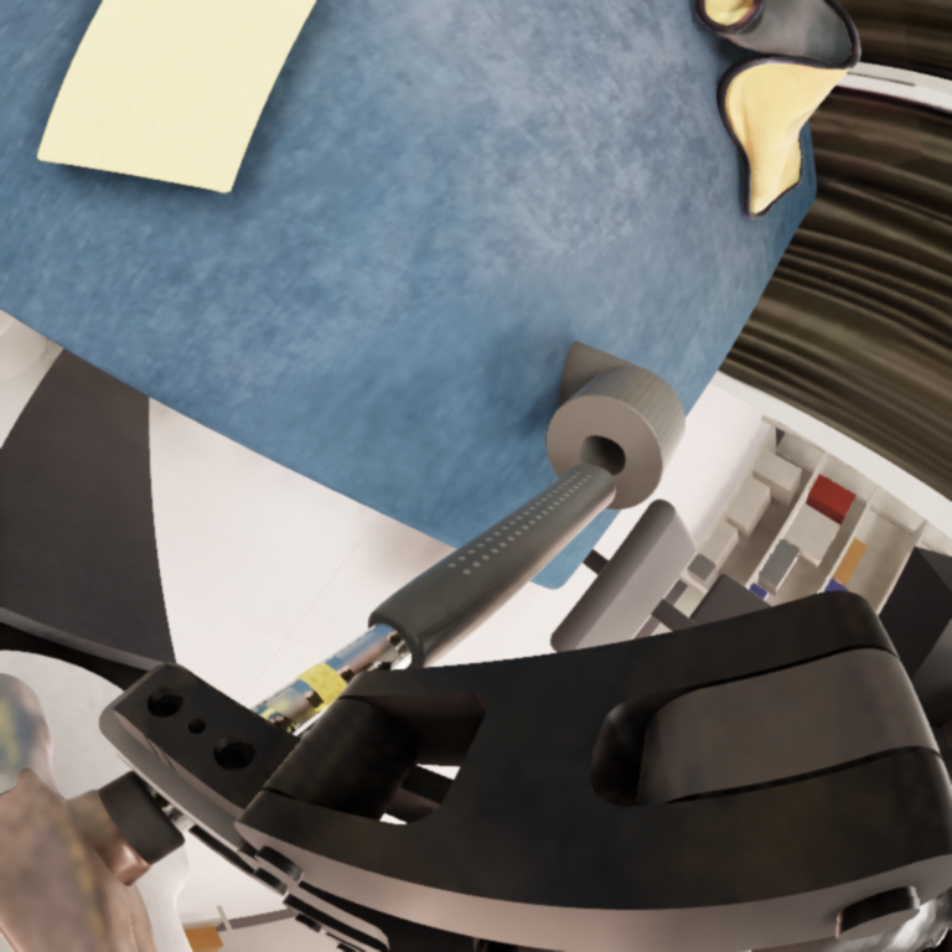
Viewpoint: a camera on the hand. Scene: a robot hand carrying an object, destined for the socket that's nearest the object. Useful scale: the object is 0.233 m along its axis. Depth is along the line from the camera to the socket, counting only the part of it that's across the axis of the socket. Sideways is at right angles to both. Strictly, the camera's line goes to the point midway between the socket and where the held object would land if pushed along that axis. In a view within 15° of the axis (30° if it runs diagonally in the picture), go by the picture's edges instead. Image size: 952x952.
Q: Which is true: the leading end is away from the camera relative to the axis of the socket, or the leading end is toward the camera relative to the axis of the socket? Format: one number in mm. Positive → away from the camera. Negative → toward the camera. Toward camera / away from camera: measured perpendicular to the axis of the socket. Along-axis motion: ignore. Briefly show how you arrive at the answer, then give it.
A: Leading end at [593, 483], socket at [601, 455]
Gap along the axis ≈ 28.2 mm
Pushed straight in, it lands at [615, 455]
Its miss has a component of 8.7 px toward the camera
Scale that way ≈ 1.64 px/mm
Offset = 8.7 / 1.64 = 5.3 mm
So: -5.3
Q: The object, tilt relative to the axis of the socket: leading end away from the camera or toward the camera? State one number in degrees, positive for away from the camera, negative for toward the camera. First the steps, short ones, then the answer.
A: Leading end at [593, 483]
50 mm back along its center line: [544, 524]
If it were straight, that would be at [539, 548]
The difference has a component of 18.7 px toward the camera
At about 1.85 px/mm, that's 18.7 / 1.85 = 10.1 mm
Its tail end leans asin(10.1 / 50) = 12° that way, so its leading end points away from the camera
So: 12
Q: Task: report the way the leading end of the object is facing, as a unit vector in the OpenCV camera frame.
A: [0.56, -0.28, 0.78]
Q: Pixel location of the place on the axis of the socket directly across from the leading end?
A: [578, 483]
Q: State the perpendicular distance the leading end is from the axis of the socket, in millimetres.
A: 7.4 mm
